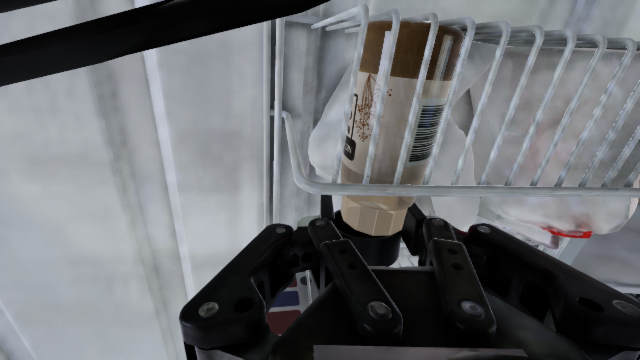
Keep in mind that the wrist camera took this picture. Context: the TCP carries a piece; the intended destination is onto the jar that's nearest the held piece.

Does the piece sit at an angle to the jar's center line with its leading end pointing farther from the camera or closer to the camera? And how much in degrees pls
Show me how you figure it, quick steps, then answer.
Leading end at (365, 220)
20 mm back along its center line: (363, 248)
If it were straight, that would be at (359, 246)
The difference has a component of 2.2 px closer to the camera
At about 1.01 px/mm, that's 2.2 / 1.01 = 2.2 mm
Its rear end leans asin(2.2 / 20) = 6° that way, so its leading end points farther from the camera
So: 6 degrees farther
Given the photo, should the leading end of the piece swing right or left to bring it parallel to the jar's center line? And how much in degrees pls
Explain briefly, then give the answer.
Leading end at (365, 220)
20 mm back along its center line: (363, 248)
If it were straight, that would be at (359, 246)
The difference has a component of 4.2 px right
At about 1.59 px/mm, that's 4.2 / 1.59 = 2.6 mm
Its rear end leans asin(2.6 / 20) = 7° that way, so its leading end points left
So: 7 degrees right
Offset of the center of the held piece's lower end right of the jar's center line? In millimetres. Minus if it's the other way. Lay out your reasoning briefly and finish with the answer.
Leading end at (365, 220), jar at (371, 216)
Gap along the axis ≈ 4.1 mm
Pushed straight on, it lands at (366, 215)
Its miss has a component of 5.6 px left
Scale that way ≈ 1.69 px/mm
Offset = 5.6 / 1.69 = 3.3 mm
So: -3.3
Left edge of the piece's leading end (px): (330, 216)
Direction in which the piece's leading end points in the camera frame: [0.00, -0.94, -0.33]
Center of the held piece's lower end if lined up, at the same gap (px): (370, 221)
